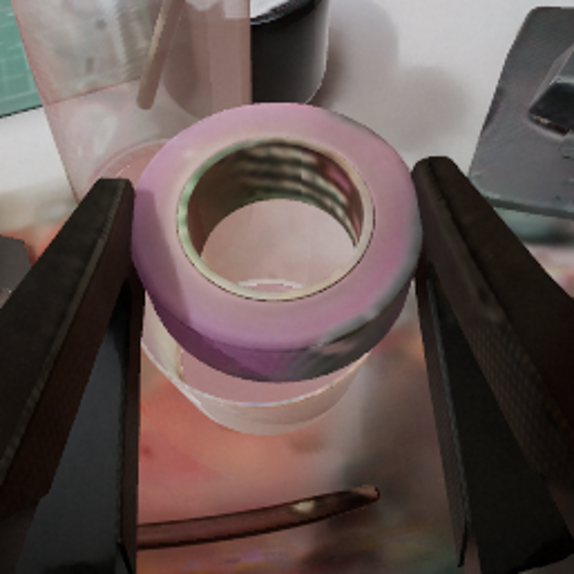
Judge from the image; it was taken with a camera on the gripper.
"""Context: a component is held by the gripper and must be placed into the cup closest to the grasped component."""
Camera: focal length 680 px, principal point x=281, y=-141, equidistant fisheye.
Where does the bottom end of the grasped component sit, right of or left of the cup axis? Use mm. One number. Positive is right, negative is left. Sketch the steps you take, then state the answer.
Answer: Leading end at x=278, y=262, cup at x=257, y=284
Gap along the axis ≈ 32.4 mm
Pushed straight in, it lands at x=281, y=326
Its miss has a component of 20.4 px right
Scale that way ≈ 4.95 px/mm
Offset = 20.4 / 4.95 = 4.1 mm
Final answer: 4.1
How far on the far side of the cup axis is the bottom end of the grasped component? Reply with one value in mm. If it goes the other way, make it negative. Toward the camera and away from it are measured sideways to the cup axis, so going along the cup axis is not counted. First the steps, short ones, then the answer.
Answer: Leading end at x=278, y=262, cup at x=257, y=284
Gap along the axis ≈ 32.4 mm
Pushed straight in, it lands at x=281, y=326
Its miss has a component of 43.1 px toward the camera
Scale that way ≈ 4.3 px/mm
Offset = 43.1 / 4.3 = 10.0 mm
Final answer: -10.0
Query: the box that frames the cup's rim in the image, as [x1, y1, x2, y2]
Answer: [130, 181, 385, 401]
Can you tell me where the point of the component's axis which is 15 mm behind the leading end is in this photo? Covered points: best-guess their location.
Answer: x=275, y=219
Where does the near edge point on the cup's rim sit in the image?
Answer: x=267, y=403
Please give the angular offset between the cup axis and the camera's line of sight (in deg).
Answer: 23°
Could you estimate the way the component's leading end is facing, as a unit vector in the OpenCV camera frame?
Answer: [0.02, 0.86, 0.50]
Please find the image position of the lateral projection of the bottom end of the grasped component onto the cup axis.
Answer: x=249, y=213
